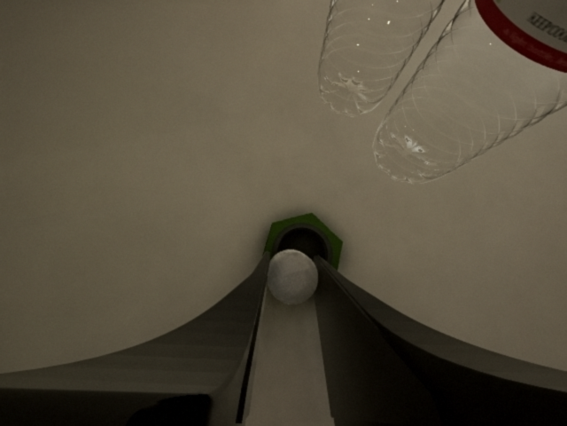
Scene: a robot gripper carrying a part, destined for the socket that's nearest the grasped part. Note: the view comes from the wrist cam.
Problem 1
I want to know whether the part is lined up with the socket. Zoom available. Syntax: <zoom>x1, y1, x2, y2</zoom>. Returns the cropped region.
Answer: <zoom>190, 170, 380, 360</zoom>
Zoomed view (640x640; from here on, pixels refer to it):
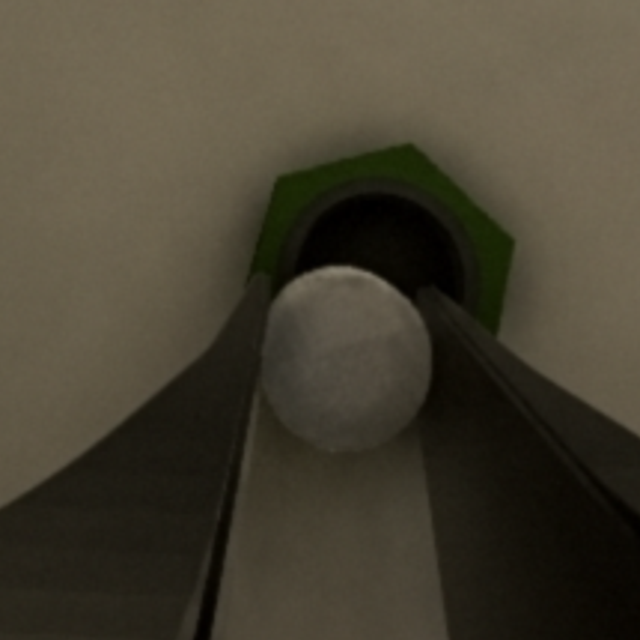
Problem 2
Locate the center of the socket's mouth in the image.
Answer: (378, 277)
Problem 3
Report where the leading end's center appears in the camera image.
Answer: (338, 346)
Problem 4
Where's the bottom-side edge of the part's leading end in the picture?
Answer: (337, 428)
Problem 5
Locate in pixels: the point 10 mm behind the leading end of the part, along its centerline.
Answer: (345, 358)
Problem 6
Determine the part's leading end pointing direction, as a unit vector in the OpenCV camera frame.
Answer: [-0.07, 0.09, 0.99]
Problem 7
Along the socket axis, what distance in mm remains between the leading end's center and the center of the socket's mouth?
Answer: Unclear from nearly end-on: roughly 5 to 20 mm. A look from the side would help.
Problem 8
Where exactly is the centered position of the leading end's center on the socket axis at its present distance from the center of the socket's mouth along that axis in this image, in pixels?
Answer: (384, 272)
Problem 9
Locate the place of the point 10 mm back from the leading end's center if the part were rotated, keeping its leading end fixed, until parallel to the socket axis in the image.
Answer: (341, 346)
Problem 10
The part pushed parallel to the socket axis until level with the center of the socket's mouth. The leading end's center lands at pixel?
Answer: (336, 346)
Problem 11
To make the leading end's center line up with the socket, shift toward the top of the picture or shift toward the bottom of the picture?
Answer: Up
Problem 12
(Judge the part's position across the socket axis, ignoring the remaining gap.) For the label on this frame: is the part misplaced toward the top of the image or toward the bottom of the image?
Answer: Bottom
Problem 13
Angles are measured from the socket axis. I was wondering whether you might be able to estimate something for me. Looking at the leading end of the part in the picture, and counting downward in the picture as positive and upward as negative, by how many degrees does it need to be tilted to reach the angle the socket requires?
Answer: +11°
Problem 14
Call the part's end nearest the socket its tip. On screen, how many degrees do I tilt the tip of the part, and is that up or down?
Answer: 11°, down
